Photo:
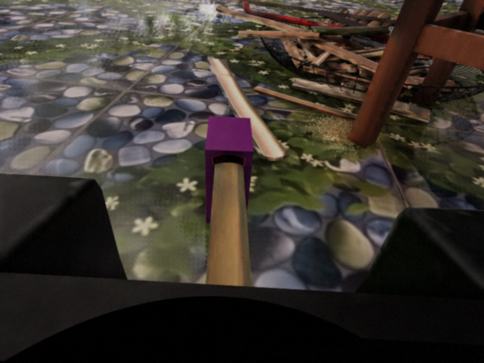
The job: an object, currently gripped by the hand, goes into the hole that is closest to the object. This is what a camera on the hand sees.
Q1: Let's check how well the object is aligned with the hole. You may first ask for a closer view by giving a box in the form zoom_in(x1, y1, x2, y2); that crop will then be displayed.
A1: zoom_in(160, 120, 270, 230)
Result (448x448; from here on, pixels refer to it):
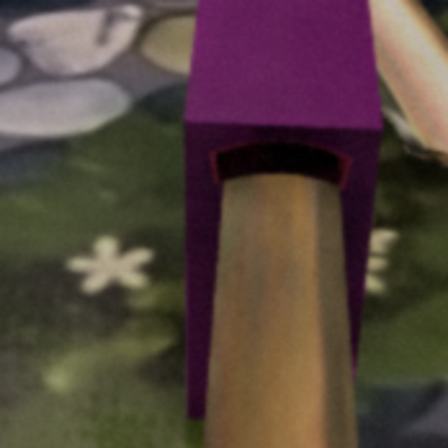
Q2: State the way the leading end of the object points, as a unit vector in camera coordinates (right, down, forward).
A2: [-0.03, -0.56, 0.83]
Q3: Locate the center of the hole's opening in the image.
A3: [280, 163]
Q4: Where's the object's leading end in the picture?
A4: [281, 188]
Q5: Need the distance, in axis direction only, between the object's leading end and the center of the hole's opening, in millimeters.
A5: 4.6 mm
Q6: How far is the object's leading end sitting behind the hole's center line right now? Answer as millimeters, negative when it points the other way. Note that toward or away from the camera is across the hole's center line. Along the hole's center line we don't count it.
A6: 2.8
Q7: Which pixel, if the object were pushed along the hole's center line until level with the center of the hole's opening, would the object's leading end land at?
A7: [281, 174]
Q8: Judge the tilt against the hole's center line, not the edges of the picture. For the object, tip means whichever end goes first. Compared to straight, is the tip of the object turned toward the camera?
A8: No
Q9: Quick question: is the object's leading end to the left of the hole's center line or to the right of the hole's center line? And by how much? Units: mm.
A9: right, 0.2 mm
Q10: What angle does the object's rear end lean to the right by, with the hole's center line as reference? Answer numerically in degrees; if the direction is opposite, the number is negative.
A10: 0
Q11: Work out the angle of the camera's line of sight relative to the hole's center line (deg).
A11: 35°
